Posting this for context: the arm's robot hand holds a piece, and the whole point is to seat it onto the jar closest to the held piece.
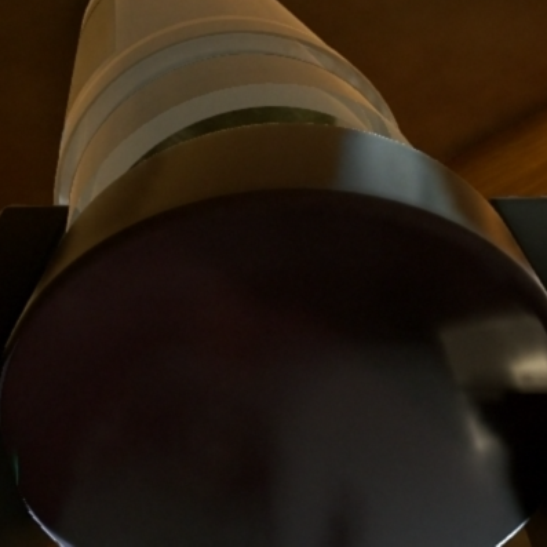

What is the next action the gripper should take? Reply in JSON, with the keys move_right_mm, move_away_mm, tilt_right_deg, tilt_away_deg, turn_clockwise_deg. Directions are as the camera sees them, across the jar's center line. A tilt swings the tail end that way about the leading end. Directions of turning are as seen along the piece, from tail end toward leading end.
{"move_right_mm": 0.5, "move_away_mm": -2.7, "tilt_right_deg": 12, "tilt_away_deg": 4, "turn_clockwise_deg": 0}
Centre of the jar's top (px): (264, 267)
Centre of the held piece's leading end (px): (290, 348)
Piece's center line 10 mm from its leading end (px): (293, 433)
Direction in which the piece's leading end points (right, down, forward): [-0.05, -0.48, 0.87]
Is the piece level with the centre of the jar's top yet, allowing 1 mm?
No
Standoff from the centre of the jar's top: 10 mm
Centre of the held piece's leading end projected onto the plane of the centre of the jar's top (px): (267, 288)
